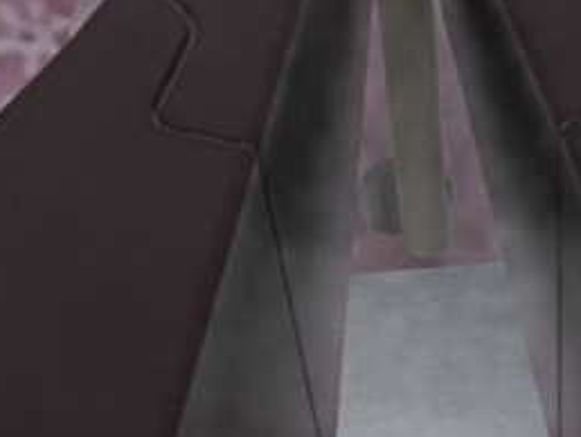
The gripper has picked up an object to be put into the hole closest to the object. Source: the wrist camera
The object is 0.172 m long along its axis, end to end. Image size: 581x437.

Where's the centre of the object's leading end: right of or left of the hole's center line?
Right

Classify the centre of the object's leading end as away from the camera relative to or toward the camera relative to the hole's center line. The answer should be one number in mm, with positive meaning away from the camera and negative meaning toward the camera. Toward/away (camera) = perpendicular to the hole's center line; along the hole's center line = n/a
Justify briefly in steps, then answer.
Leading end at (426, 243), hole at (404, 194)
Gap along the axis ≈ 2.6 mm
Pushed straight in, it lands at (428, 259)
Its miss has a component of 67.6 px toward the camera
Scale that way ≈ 8.8 px/mm
Offset = 67.6 / 8.8 = 7.7 mm
So: -7.7

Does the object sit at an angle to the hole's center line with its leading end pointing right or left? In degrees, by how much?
1 deg left

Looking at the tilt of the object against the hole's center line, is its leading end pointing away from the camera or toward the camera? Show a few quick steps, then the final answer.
Leading end at (426, 243)
20 mm back along its center line: (411, 75)
If it were straight, that would be at (409, 102)
The difference has a component of 28.7 px away from the camera
At about 8.97 px/mm, that's 28.7 / 8.97 = 3.2 mm
Its tail end leans asin(3.2 / 20) = 9° that way, so its leading end points toward the camera
So: Toward
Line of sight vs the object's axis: 45 deg
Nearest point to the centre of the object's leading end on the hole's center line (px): (402, 178)
